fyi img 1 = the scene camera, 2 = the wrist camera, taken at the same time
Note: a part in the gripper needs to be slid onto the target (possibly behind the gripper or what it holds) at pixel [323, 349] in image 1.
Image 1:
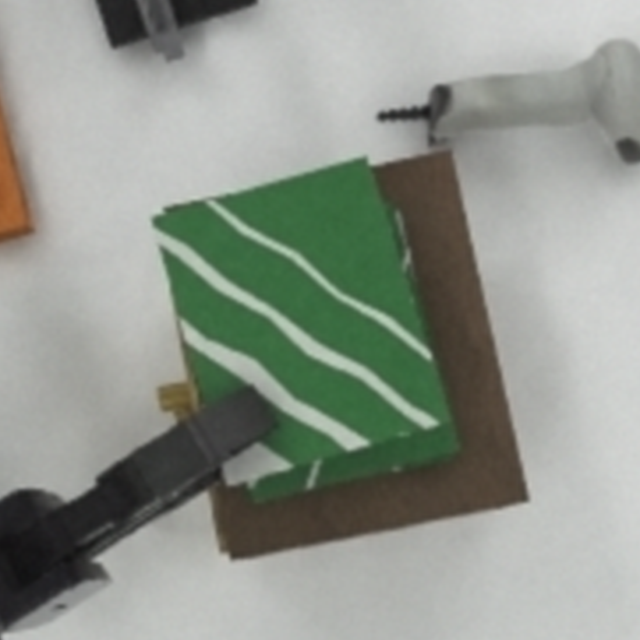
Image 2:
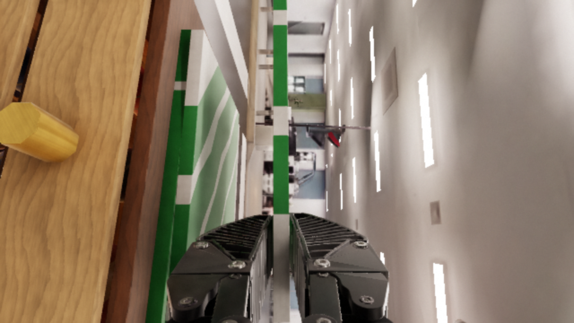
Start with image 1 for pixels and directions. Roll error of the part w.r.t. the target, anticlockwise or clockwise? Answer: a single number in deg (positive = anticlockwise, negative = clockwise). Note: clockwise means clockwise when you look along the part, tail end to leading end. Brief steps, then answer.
Across its leading end, its midline runs from (189, 351) to (407, 288)
Matched to the target, that would run from (188, 347) to (408, 293)
So it's rolled about 2° anticlockwise
=> 2

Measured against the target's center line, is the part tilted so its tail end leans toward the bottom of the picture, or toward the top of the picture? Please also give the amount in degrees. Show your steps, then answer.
Leading end at (298, 320)
10 mm back along its center line: (298, 314)
If it were straight, that would be at (297, 315)
The difference has a component of 0.4 px toward the top of the picture
At about 1.88 px/mm, that's 0.4 / 1.88 = 0.2 mm
Its tail end leans asin(0.2 / 10) = 1° that way, so its leading end points toward the bottom of the picture
=> Up, 1 degree

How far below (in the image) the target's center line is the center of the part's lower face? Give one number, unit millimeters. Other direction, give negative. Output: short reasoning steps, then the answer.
Leading end at (298, 320), target at (323, 349)
Gap along the axis ≈ 37.8 mm
Pushed straight on, it lands at (301, 336)
Its miss has a component of 12.9 px toward the top of the picture
Scale that way ≈ 1.71 px/mm
Offset = 12.9 / 1.71 = 7.5 mm
=> -7.5

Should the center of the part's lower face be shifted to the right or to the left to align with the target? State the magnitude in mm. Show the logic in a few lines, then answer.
Leading end at (298, 320), target at (323, 349)
Gap along the axis ≈ 37.8 mm
Pushed straight on, it lands at (301, 336)
Its miss has a component of 22.5 px to the left
Scale that way ≈ 1.75 px/mm
Offset = 22.5 / 1.75 = 12.9 mm
=> Right, 12.9 mm

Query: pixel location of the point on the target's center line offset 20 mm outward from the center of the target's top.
(323, 341)

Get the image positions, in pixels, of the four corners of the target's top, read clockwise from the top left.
(190, 251), (393, 200), (461, 450), (252, 503)

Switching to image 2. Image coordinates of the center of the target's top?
(219, 186)

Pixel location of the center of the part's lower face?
(276, 167)

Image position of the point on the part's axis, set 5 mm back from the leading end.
(284, 167)

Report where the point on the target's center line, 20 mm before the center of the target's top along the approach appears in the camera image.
(250, 186)

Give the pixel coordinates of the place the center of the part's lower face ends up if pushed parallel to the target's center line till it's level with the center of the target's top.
(217, 167)
